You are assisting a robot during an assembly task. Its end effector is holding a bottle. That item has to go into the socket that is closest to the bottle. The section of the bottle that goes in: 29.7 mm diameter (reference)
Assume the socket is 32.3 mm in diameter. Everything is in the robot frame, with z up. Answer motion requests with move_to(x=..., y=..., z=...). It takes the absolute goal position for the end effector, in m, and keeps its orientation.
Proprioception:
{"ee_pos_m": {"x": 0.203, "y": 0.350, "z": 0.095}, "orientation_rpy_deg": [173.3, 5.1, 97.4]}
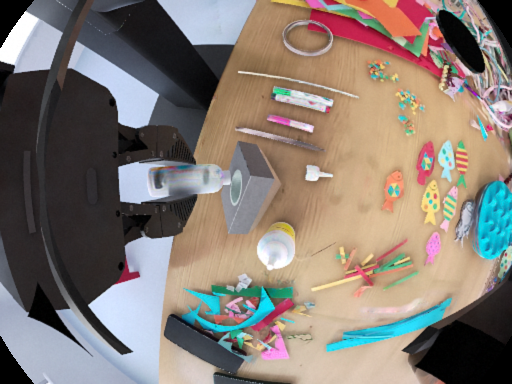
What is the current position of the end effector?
{"x": 0.203, "y": 0.350, "z": 0.095}

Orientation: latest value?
[173.3, 5.1, 97.4]
